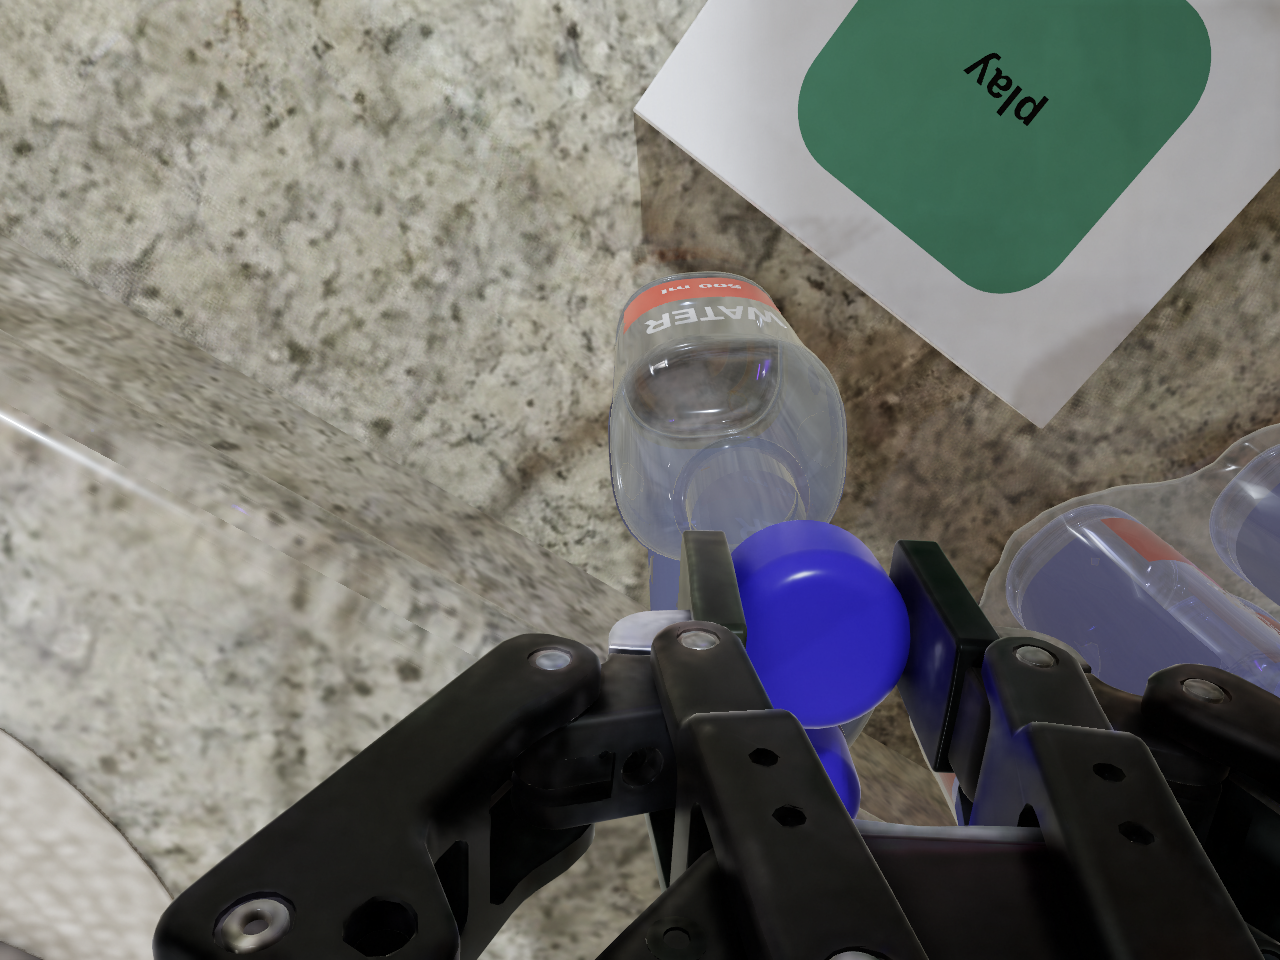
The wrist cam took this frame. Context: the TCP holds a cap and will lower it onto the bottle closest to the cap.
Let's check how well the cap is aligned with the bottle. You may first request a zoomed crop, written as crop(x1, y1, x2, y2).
crop(630, 430, 970, 770)
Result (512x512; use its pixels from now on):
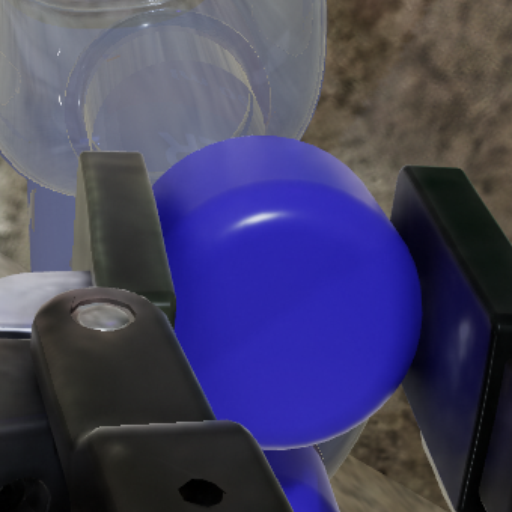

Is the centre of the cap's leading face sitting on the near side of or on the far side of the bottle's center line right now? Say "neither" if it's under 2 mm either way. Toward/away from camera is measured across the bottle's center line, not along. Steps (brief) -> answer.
Leading end at (254, 260), bottle at (177, 143)
Gap along the axis ≈ 41.6 mm
Pushed straight on, it lands at (207, 125)
Its miss has a component of 8.2 px to the near side
Scale that way ≈ 6.37 px/mm
Offset = 8.2 / 6.37 = 1.3 mm
=> neither

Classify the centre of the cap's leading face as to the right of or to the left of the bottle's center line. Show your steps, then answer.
Leading end at (254, 260), bottle at (177, 143)
Gap along the axis ≈ 41.6 mm
Pushed straight on, it lands at (207, 125)
Its miss has a component of 33.4 px right
Scale that way ≈ 6.98 px/mm
Offset = 33.4 / 6.98 = 4.8 mm
=> Right

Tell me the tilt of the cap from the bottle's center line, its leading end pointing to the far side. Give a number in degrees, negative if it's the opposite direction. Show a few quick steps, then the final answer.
If it were straight, the cap would be seen about 29° from end-on
It's seen about 24° from end-on
Its back end leans 29 - 24 = 5° to the near side, so its leading end points to the far side
=> 5
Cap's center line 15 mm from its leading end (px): (277, 312)
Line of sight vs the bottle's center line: 24°
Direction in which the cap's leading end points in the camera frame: [-0.01, -0.25, 0.97]
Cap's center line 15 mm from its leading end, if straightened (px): (277, 325)
